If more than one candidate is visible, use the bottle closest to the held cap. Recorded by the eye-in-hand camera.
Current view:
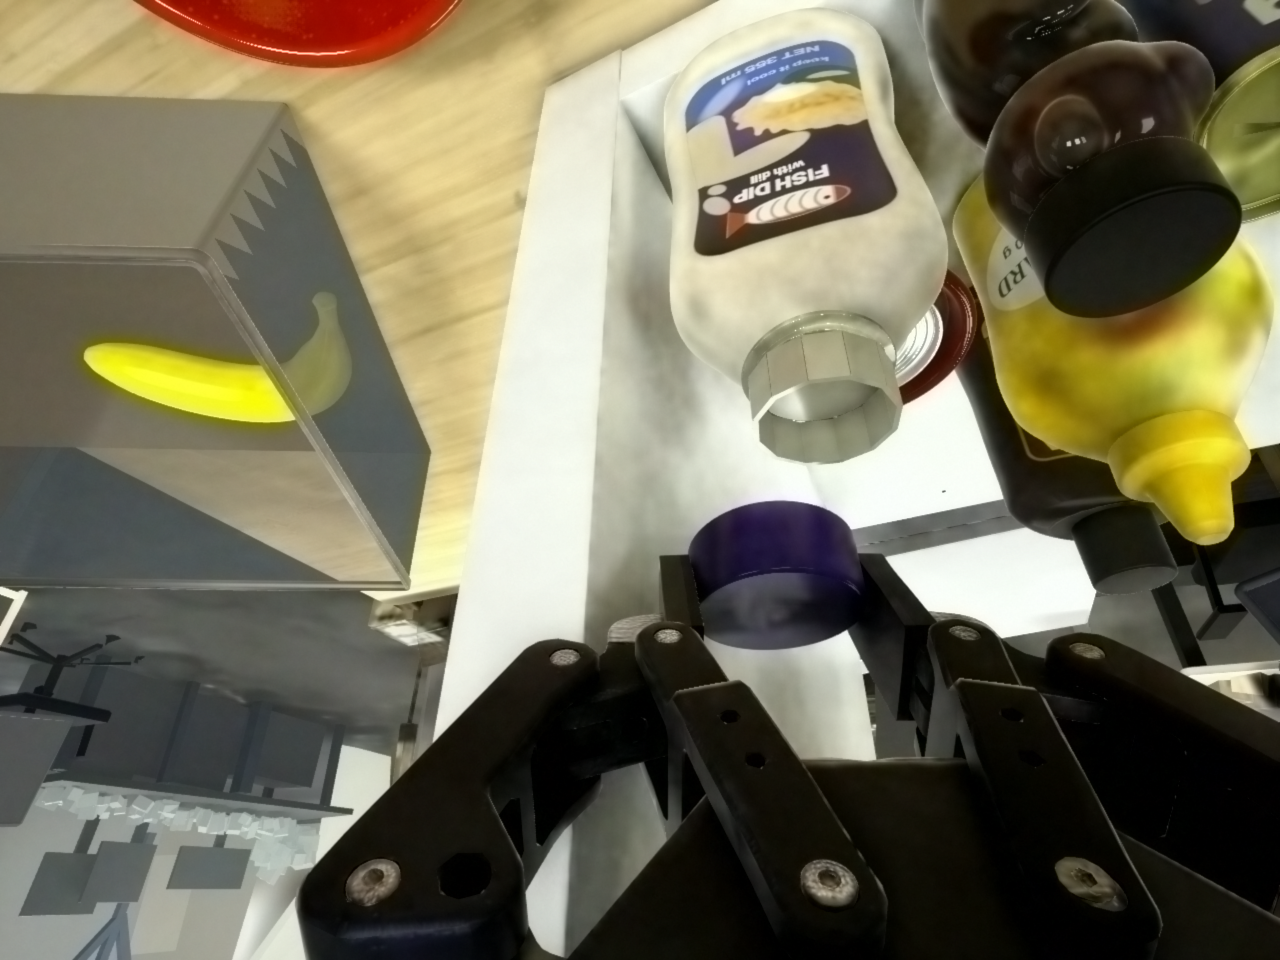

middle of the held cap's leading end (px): (768, 549)
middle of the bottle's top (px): (825, 425)
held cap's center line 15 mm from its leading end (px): (776, 604)
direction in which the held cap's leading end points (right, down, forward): [-0.01, -0.79, 0.61]
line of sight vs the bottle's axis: 54 degrees
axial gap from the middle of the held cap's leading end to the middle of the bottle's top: 26.6 mm
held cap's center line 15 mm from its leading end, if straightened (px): (774, 607)
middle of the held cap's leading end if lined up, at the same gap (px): (842, 519)
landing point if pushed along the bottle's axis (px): (758, 459)

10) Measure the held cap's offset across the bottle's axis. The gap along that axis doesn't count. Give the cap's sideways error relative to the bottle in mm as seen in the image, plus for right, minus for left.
-17.7 mm

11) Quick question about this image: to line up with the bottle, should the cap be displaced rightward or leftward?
It should be displaced rightward.

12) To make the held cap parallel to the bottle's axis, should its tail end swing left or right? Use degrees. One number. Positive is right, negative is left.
-2

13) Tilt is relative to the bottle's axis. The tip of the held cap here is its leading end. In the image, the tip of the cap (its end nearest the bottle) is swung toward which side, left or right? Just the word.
left

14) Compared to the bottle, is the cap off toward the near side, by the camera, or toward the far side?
Toward the far side, 11.0 mm.

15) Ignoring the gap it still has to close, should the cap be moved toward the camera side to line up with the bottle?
Yes

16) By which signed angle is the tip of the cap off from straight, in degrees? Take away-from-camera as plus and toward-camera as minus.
+5°
